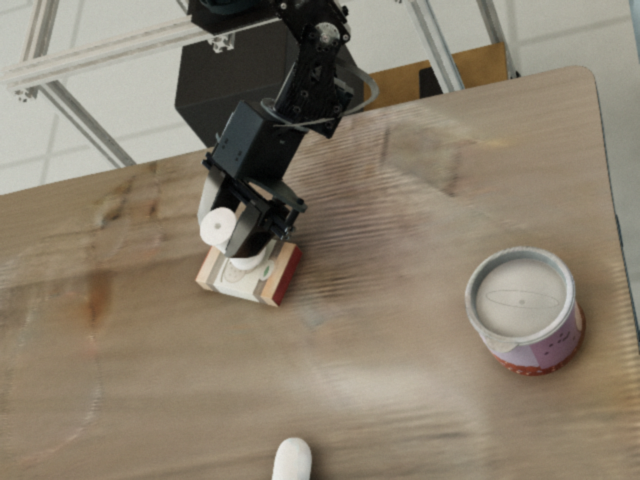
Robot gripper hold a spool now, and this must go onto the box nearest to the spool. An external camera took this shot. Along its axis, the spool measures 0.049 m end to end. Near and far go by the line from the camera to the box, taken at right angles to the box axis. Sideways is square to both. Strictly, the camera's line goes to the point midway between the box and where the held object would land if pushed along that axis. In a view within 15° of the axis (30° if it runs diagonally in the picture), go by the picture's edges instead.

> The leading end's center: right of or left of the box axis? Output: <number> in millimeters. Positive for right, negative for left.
7.6
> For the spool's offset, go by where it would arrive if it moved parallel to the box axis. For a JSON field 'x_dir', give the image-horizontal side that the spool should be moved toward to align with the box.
left
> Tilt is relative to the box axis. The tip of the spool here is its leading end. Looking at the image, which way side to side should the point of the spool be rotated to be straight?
Left
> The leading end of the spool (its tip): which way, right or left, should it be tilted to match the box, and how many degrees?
Left, 4°
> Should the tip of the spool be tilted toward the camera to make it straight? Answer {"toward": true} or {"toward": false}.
{"toward": true}
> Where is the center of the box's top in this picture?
[244, 262]
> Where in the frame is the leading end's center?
[248, 252]
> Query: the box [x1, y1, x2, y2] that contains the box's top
[193, 228, 295, 298]
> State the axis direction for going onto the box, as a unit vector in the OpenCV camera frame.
[0.37, 0.49, 0.79]
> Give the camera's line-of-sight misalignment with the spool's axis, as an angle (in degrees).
37
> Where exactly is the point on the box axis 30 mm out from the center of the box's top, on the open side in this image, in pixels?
[226, 243]
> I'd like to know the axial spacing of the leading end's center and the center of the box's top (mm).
4.6
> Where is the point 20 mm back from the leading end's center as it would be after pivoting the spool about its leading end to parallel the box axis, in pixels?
[236, 239]
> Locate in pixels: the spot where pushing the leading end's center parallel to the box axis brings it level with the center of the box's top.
[250, 255]
